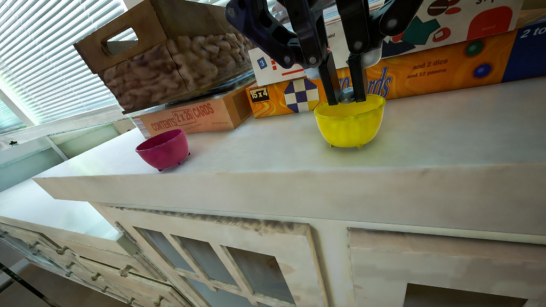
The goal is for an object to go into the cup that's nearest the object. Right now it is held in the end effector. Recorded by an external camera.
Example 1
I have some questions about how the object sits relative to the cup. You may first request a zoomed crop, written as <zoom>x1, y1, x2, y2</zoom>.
<zoom>280, 20, 420, 160</zoom>
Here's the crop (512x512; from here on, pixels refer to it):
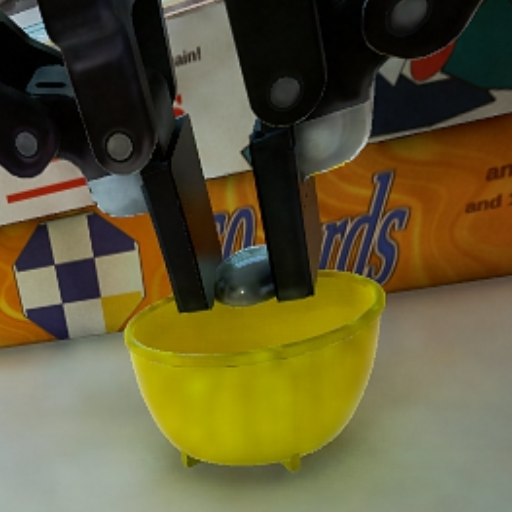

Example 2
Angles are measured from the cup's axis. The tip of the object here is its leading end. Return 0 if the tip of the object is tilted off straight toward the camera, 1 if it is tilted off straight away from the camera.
1

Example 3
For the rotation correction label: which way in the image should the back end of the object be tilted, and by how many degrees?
Right, 7°

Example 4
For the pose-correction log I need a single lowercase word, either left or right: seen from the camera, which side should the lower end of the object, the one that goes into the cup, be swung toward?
left
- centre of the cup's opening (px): (245, 309)
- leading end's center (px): (254, 288)
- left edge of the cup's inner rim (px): (132, 326)
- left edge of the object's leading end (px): (215, 298)
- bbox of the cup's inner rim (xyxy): [133, 271, 373, 354]
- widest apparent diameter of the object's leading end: 82 px
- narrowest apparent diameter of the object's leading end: 42 px
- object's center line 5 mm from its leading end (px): (250, 270)
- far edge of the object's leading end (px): (251, 267)
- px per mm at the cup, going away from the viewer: 1.4
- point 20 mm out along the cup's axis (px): (239, 224)
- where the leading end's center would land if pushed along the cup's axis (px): (255, 308)
